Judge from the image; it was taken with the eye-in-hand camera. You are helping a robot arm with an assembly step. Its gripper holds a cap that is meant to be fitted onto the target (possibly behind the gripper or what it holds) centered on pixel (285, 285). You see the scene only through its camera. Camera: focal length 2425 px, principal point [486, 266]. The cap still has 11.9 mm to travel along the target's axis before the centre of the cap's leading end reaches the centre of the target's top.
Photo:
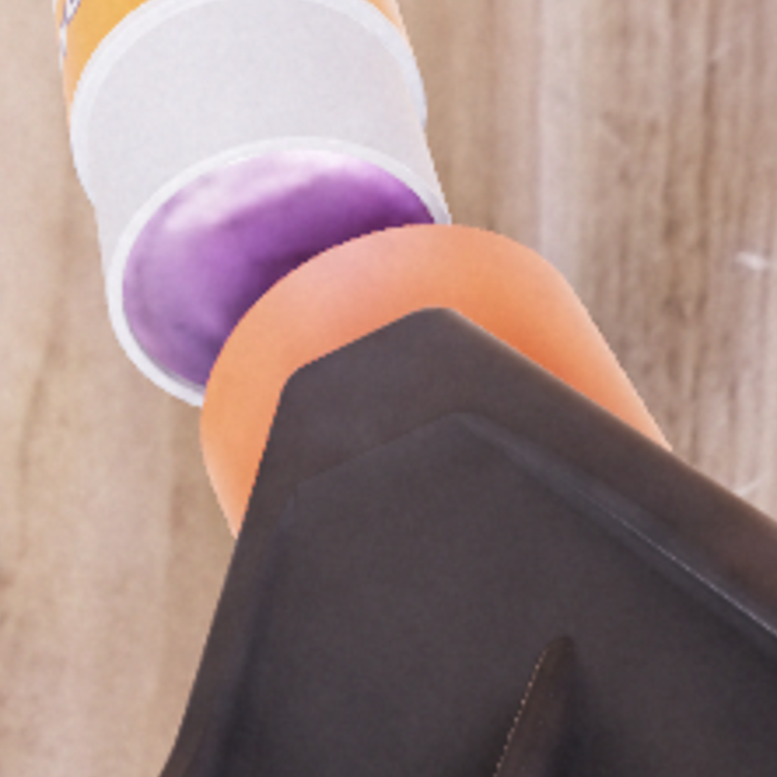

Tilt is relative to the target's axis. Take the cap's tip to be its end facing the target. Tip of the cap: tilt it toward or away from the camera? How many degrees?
Toward, 5°
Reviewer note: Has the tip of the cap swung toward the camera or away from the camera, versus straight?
The tip has swung 5° away from the camera.
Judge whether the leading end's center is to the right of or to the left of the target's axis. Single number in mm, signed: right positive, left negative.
5.7
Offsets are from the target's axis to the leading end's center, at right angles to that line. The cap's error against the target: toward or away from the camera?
Away
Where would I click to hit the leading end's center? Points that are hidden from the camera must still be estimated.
[400, 399]
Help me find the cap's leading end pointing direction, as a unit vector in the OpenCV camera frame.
[-0.31, -0.51, 0.80]
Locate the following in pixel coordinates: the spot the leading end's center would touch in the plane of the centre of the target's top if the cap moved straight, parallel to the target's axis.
[371, 289]
